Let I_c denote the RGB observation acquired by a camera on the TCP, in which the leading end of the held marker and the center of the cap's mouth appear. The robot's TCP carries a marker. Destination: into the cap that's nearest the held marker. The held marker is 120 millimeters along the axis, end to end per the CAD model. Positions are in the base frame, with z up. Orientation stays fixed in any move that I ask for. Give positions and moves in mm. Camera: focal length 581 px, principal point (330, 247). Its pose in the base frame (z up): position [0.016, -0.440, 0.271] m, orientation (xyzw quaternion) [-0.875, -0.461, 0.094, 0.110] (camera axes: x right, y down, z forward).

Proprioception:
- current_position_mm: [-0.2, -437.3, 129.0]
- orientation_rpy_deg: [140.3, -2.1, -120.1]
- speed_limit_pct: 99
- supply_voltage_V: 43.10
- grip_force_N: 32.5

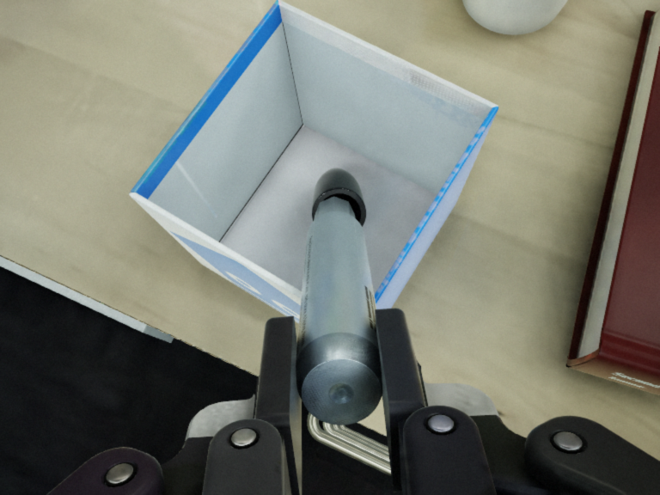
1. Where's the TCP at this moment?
[-0.2, -437.3, 129.0]
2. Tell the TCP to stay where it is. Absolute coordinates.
[-0.2, -437.3, 129.0]
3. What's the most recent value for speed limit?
99%
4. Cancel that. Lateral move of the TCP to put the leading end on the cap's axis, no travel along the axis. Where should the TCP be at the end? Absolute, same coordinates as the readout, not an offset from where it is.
[0.6, -435.6, 129.0]
